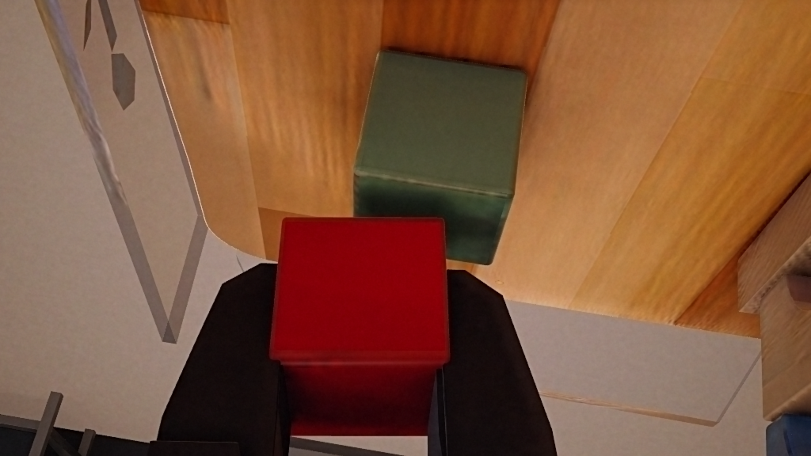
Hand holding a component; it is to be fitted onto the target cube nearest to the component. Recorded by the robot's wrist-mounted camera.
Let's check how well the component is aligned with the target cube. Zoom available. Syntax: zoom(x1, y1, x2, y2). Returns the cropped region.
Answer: zoom(180, 36, 600, 456)
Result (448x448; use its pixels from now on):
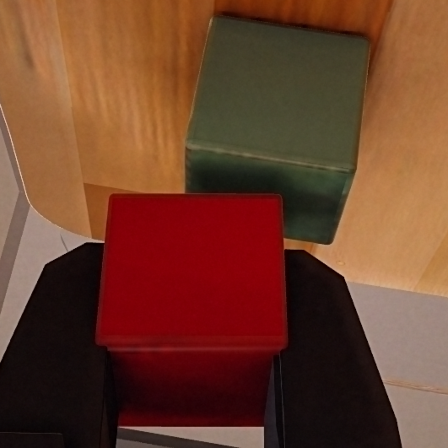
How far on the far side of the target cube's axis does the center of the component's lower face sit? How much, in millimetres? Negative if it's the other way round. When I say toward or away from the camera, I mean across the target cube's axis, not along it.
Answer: 0.0
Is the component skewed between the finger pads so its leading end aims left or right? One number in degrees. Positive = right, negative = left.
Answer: -1
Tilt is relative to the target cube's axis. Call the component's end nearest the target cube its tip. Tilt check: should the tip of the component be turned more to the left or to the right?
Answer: right
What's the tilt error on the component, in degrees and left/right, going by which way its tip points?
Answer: 8° left
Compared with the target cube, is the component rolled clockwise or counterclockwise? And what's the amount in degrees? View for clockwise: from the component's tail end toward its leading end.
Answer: 2 deg counterclockwise
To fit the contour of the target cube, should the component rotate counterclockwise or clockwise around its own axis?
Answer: clockwise
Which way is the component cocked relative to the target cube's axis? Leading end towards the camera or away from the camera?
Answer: away
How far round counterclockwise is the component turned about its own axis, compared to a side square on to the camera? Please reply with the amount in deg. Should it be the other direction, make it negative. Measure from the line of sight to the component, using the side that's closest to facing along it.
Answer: +2
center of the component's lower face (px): x=197, y=240
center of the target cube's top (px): x=263, y=200
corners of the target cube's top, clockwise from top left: x=182, y=143, x=357, y=171, x=333, y=248, x=182, y=224
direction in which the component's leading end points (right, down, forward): [-0.01, -0.81, 0.59]
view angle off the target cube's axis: 62 deg
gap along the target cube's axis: 10.3 mm
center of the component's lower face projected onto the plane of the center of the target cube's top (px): x=206, y=190
